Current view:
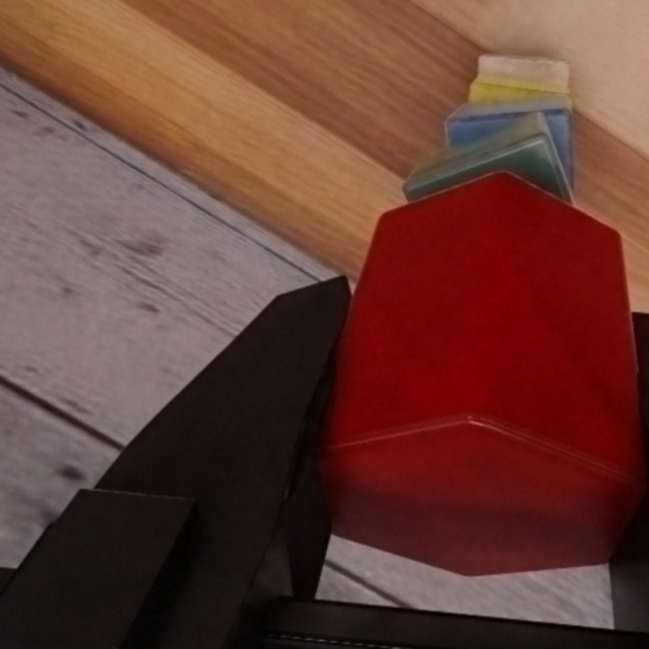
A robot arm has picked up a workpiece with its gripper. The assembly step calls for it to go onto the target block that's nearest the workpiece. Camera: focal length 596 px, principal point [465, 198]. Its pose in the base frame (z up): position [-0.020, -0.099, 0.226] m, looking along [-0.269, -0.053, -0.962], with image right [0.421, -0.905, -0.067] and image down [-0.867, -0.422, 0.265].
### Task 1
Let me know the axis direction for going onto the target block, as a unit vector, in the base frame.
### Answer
[0.00, 0.00, -1.00]
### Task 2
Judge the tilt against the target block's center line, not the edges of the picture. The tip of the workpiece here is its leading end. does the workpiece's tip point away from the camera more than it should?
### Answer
no
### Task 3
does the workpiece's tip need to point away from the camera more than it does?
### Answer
yes
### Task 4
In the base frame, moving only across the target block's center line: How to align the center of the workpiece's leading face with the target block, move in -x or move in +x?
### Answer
+x
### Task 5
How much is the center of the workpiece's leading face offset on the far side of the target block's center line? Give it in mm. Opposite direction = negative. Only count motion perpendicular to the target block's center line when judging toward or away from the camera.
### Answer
2
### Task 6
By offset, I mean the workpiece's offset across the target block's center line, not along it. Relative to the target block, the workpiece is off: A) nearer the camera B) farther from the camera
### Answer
B
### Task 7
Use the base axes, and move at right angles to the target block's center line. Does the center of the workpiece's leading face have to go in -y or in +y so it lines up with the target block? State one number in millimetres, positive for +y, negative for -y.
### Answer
1
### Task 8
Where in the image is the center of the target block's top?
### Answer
[498, 228]
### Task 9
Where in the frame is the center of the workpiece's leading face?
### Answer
[496, 268]
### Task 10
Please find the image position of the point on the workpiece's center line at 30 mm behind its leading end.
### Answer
[486, 440]
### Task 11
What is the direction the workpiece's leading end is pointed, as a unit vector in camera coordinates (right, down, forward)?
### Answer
[0.08, -0.65, 0.76]
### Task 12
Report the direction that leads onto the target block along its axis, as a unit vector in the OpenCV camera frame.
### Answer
[0.07, -0.27, 0.96]
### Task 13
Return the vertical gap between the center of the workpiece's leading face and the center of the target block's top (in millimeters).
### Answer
16 mm
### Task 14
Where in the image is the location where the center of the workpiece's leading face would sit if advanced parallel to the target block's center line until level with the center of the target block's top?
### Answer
[497, 237]
